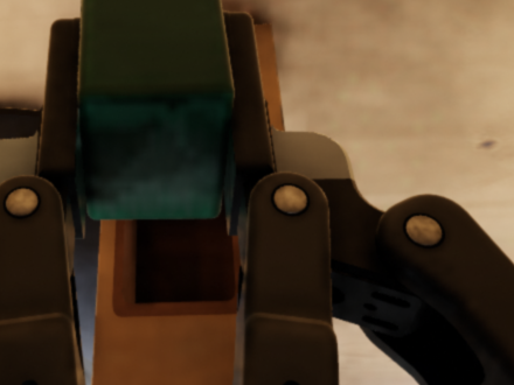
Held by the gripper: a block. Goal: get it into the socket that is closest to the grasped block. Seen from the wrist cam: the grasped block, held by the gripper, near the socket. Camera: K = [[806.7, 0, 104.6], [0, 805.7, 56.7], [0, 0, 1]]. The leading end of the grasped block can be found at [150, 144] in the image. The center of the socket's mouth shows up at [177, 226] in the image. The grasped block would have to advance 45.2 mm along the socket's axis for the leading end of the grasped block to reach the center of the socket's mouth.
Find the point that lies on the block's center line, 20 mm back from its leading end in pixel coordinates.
[151, 77]
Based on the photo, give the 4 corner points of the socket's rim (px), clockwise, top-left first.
[126, 163], [227, 158], [236, 300], [121, 303]
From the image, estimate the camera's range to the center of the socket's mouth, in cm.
21.1 cm
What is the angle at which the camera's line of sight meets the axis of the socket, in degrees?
30
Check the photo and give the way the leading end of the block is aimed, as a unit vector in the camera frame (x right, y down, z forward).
[0.03, 0.72, 0.70]
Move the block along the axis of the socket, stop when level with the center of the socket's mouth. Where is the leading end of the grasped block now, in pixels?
[173, 248]
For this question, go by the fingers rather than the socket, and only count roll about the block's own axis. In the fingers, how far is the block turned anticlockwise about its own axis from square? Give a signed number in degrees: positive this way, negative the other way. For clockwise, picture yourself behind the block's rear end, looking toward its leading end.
+1
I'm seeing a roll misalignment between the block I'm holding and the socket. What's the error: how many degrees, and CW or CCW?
3° CCW
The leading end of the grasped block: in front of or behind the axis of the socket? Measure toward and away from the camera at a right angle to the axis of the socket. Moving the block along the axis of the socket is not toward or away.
in front
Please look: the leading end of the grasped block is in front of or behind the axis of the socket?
in front
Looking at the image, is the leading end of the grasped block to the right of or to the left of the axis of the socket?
left
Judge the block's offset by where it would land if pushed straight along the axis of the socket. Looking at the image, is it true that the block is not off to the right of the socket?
Yes
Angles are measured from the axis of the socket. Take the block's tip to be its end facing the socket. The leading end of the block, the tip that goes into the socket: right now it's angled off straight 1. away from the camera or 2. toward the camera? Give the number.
2
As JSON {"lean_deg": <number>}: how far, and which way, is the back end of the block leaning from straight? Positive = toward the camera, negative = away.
{"lean_deg": -3}
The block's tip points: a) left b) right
a
